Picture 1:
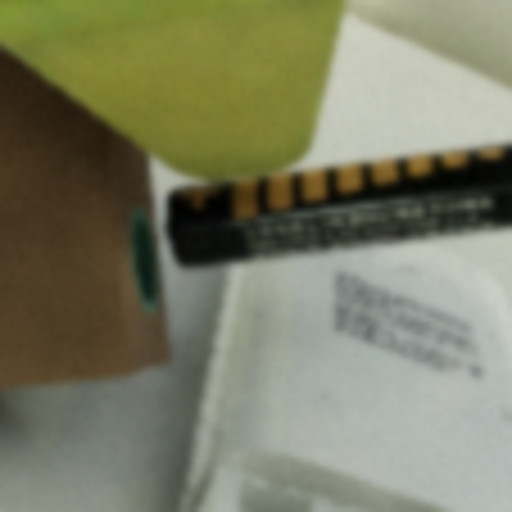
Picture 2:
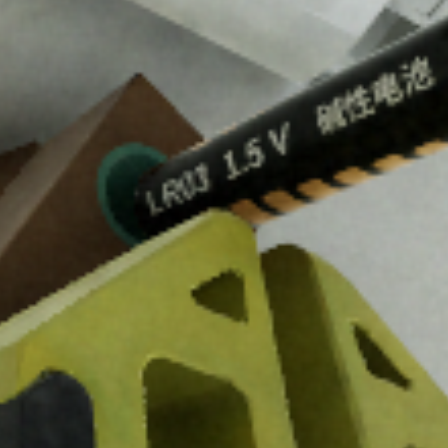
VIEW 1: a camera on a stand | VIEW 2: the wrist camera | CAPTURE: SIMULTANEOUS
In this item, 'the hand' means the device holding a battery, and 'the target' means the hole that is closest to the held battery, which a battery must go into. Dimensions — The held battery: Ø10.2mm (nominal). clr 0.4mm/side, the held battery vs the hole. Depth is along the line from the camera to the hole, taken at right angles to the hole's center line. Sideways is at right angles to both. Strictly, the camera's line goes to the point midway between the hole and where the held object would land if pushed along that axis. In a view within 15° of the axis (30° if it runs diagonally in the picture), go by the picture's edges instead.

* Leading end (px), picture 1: (167, 230)
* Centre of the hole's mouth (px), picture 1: (144, 260)
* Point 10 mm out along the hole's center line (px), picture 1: (223, 251)
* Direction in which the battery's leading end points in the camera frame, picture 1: [-0.99, 0.13, 0.09]
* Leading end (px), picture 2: (162, 215)
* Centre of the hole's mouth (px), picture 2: (146, 198)
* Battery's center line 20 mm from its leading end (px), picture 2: (293, 154)
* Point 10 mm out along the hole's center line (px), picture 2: (201, 165)
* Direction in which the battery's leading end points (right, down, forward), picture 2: [-0.58, 0.29, 0.76]
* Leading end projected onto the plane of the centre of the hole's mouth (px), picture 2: (143, 226)
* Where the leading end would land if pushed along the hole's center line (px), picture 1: (139, 234)

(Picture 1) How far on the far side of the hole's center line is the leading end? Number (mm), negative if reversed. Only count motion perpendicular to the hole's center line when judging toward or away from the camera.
-1

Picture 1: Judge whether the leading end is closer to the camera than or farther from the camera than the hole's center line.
Closer

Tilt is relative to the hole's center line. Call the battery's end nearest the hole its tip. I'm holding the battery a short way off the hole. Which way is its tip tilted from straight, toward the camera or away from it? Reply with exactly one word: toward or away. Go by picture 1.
away

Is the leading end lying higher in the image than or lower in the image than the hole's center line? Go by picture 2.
Lower

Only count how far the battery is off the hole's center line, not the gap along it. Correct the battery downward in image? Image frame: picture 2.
No
